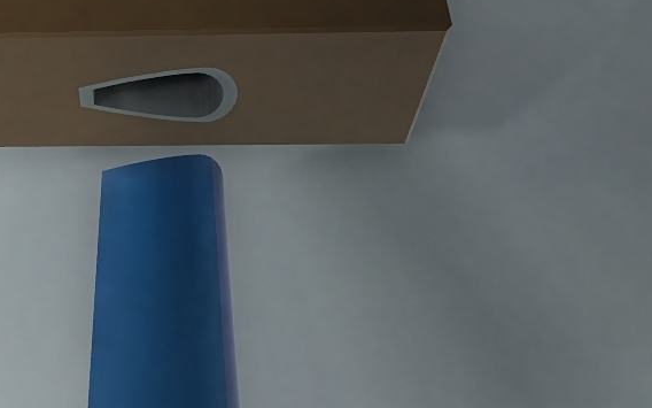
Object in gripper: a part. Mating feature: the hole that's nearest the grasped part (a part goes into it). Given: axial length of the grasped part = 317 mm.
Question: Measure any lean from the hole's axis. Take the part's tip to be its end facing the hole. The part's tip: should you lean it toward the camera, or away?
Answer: toward
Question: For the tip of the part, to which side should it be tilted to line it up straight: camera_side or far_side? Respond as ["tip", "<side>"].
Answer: ["tip", "camera_side"]
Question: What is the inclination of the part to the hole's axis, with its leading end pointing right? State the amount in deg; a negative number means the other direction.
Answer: 1
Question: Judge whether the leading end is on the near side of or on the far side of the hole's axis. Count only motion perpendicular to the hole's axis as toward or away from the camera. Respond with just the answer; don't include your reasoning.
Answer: Near side
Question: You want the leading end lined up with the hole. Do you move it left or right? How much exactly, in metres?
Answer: 0.0003 m left
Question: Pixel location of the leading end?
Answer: (162, 179)
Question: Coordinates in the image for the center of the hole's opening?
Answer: (158, 96)
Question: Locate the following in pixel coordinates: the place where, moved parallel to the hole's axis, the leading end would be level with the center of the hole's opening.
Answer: (160, 88)
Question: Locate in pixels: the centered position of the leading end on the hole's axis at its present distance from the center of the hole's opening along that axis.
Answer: (159, 186)
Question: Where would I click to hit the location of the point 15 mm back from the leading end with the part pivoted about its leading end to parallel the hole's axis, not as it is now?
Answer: (165, 313)
